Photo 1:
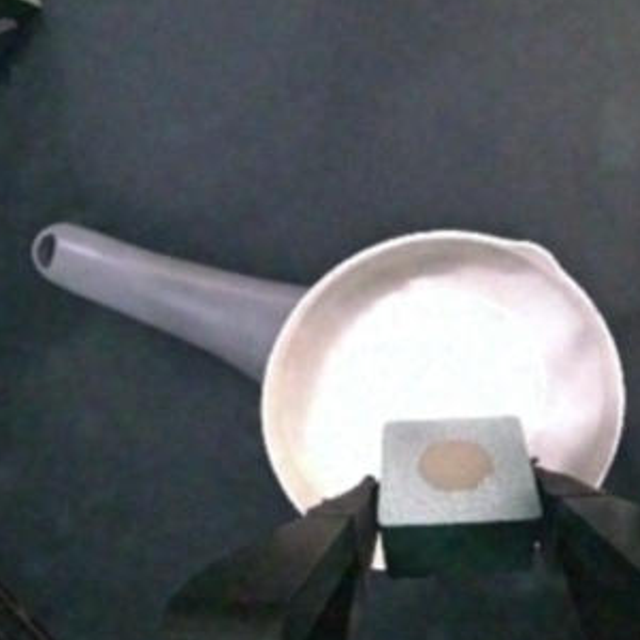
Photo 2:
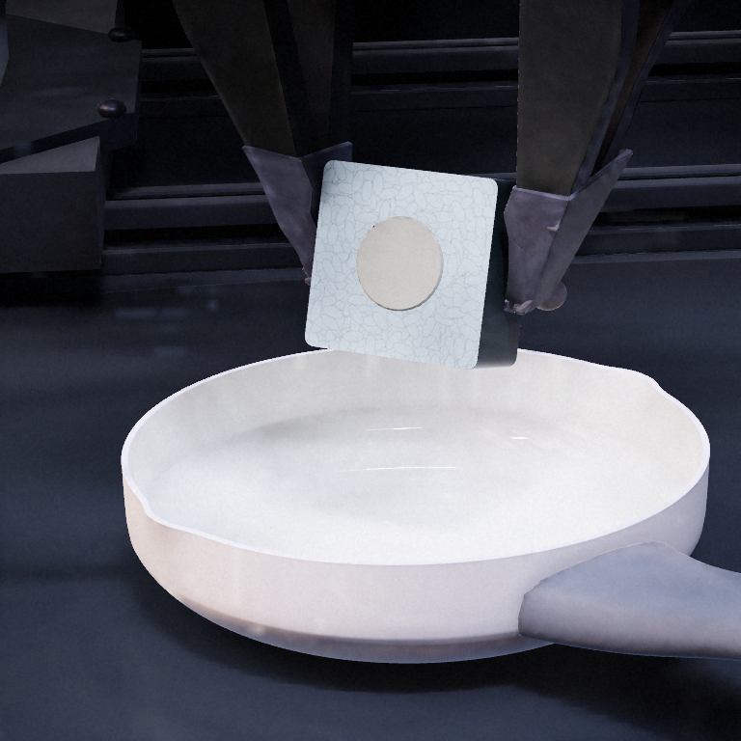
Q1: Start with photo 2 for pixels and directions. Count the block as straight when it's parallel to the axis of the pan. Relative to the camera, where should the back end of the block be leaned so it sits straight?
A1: Toward the camera
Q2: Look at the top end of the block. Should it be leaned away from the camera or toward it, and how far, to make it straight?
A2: Toward the camera, 16 degrees
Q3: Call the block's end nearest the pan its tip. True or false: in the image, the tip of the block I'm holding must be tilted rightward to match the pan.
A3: True
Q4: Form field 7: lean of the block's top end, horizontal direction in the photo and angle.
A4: Right, 7°
